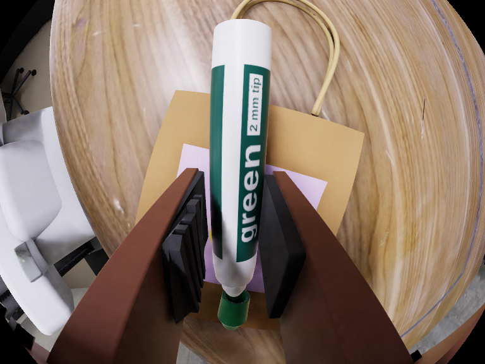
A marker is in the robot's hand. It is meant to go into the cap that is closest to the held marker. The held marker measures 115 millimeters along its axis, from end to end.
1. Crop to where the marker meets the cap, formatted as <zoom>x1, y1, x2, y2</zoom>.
<zoom>180, 240, 290, 350</zoom>
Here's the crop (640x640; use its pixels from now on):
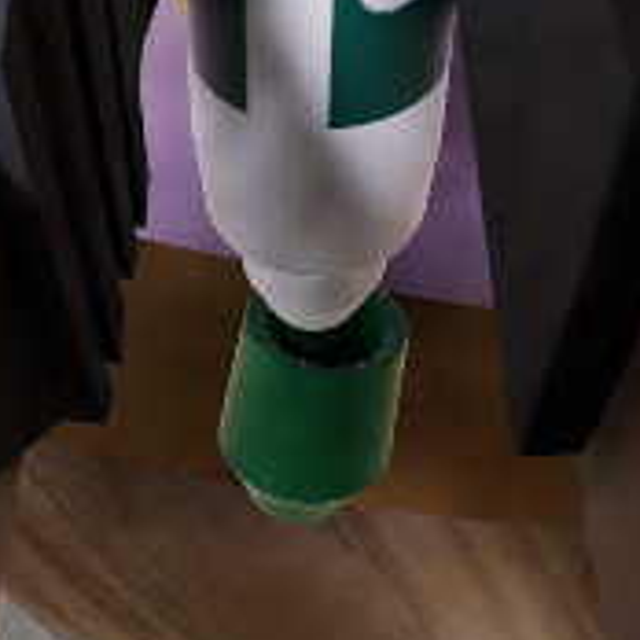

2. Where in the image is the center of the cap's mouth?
(327, 320)

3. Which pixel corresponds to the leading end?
(312, 342)

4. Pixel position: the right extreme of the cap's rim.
(391, 330)

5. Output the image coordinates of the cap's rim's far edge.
(334, 280)

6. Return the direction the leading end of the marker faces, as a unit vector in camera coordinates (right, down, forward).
[-0.04, 0.94, 0.35]

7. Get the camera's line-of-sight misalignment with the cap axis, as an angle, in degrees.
46

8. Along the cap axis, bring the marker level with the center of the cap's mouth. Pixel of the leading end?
(308, 362)

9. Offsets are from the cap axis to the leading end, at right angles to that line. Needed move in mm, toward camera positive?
-6.2 mm

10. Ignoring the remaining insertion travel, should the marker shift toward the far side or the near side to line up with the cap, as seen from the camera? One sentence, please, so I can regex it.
It should shift toward the far side.

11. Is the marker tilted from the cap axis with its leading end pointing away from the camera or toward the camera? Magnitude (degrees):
12° away

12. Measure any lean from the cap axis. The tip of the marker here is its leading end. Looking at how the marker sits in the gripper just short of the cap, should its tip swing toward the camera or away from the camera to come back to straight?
Its tip should swing 12° toward the camera.
